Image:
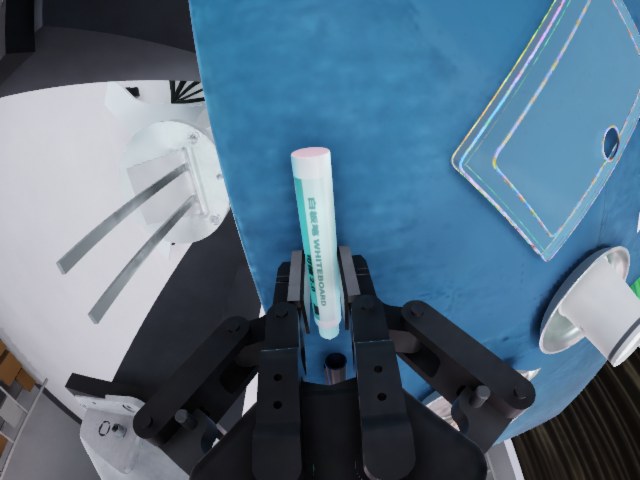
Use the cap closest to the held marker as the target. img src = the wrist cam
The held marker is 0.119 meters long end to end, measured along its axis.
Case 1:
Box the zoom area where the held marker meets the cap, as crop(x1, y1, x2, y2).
crop(280, 270, 410, 400)
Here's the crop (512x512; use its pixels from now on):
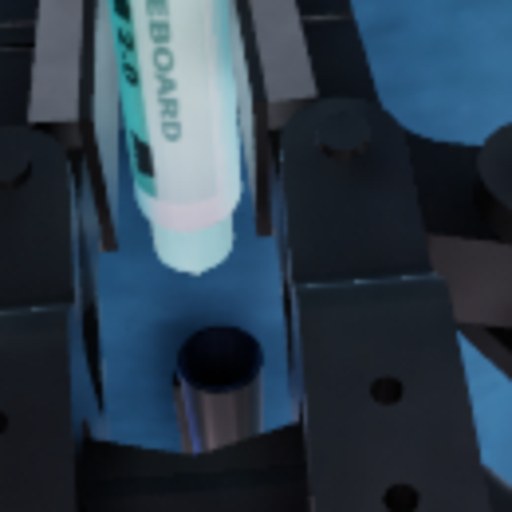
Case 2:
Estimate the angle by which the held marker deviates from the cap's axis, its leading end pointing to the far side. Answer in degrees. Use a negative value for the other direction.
+3.4
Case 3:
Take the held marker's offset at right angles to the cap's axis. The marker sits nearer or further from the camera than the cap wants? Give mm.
Nearer, 5.6 mm.
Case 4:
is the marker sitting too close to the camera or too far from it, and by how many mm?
too close to the camera, 5.6 mm
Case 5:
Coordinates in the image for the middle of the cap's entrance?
(220, 358)
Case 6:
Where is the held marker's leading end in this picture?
(196, 269)
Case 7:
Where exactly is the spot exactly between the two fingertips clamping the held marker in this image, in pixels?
(167, 4)
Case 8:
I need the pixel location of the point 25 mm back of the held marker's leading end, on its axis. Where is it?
(185, 170)
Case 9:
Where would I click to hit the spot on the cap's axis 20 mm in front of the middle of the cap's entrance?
(213, 294)
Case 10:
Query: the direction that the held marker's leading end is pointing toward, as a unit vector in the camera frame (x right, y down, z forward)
[0.09, 0.83, 0.54]
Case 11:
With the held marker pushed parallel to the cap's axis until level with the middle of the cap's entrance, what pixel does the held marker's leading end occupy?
(209, 382)
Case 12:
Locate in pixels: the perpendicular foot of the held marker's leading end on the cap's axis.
(208, 243)
